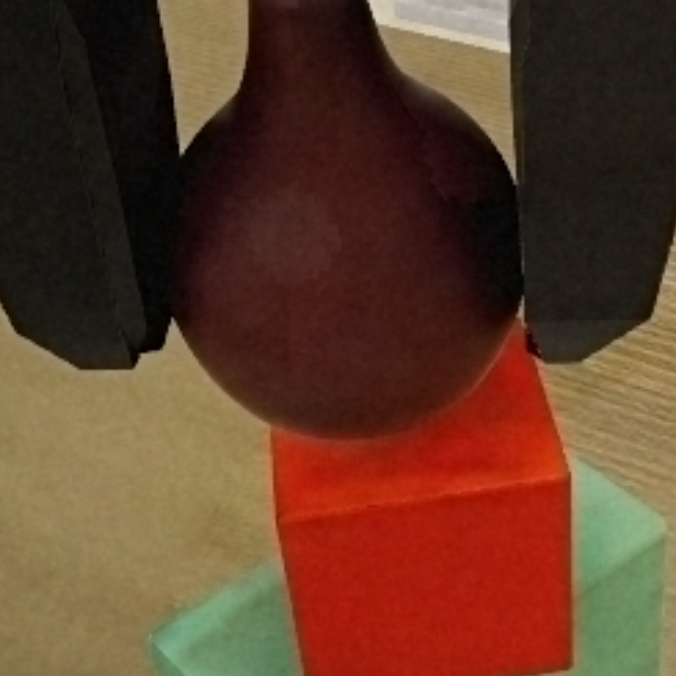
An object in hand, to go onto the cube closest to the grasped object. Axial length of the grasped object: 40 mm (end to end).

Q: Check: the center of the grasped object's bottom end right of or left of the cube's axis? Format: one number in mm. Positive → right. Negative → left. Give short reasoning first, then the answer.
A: Leading end at [356, 323], cube at [406, 405]
Gap along the axis ≈ 15.4 mm
Pushed straight on, it lands at [371, 449]
Its miss has a component of 39.5 px left
Scale that way ≈ 9.85 px/mm
Offset = 39.5 / 9.85 = 4.0 mm
Answer: -4.0
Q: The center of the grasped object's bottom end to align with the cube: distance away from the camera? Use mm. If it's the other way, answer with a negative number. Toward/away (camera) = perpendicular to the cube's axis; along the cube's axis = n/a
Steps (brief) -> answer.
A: Leading end at [356, 323], cube at [406, 405]
Gap along the axis ≈ 15.4 mm
Pushed straight on, it lands at [371, 449]
Its miss has a component of 39.6 px towards the camera
Scale that way ≈ 6.21 px/mm
Offset = 39.6 / 6.21 = 6.4 mm
Answer: 6.4
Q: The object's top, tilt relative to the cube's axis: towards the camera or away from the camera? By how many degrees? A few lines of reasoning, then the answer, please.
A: Leading end at [356, 323]
30 mm back along its center line: [317, 65]
If it were straight, that would be at [320, 21]
The difference has a component of 35.0 px towards the camera
At about 5.65 px/mm, that's 35.0 / 5.65 = 6.2 mm
Its top leans asin(6.2 / 30) = 12° that way, so its leading end points away from the camera
Answer: Towards, 12 deg
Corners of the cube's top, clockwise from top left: [255, 344], [519, 308], [574, 474], [275, 519]
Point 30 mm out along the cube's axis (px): [381, 147]
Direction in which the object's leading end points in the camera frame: [0.02, 0.59, 0.81]
